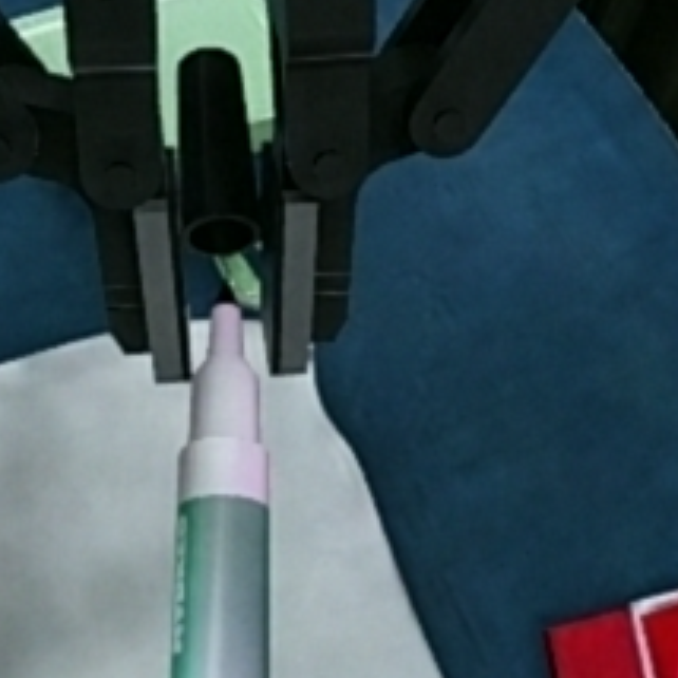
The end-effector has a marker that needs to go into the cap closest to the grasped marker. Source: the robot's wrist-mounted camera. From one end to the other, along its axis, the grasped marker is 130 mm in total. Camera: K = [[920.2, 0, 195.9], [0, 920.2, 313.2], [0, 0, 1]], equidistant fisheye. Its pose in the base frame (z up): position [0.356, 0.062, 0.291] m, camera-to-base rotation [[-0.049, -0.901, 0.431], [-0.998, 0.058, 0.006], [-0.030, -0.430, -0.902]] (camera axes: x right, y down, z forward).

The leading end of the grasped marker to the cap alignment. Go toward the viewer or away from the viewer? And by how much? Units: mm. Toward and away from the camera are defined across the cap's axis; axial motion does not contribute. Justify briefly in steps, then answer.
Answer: Leading end at (226, 284), cap at (221, 236)
Gap along the axis ≈ 10.5 mm
Pushed straight in, it lands at (223, 235)
Its miss has a component of 0.8 px toward the viewer
Scale that way ≈ 2.77 px/mm
Offset = 0.8 / 2.77 = 0.3 mm
Answer: Away, 0.3 mm
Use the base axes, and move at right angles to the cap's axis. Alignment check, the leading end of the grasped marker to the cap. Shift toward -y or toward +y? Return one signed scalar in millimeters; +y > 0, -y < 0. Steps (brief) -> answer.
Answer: Move to the right ≈ -0.3 mm, along [0.00, -1.00, 0.03]
Move away from the viewer ≈ 0.3 mm, along [-0.02, -0.03, -1.00]
y: -0.3 × -1.0 + 0.3 × -0.03 = 0.3 mm
Answer: 0.3
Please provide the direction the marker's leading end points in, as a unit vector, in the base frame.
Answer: [0.99, -0.07, -0.14]
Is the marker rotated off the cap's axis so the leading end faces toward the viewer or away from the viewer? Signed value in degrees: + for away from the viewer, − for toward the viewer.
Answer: 7
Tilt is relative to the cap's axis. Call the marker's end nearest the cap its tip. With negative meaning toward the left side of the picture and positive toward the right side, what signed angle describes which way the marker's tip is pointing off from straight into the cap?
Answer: +4°
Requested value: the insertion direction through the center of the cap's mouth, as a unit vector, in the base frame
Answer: [1.00, 0.00, -0.02]
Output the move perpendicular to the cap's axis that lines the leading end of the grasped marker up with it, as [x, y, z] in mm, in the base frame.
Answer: [0.0, 0.3, -0.3]
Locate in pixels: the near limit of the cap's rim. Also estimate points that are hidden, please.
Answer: (219, 219)
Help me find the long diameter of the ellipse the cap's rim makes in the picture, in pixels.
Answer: 66 px
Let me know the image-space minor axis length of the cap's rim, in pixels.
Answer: 34 px
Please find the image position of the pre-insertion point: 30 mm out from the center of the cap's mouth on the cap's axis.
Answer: (231, 384)
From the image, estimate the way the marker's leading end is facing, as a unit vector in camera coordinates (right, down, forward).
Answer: [0.03, -0.84, 0.55]
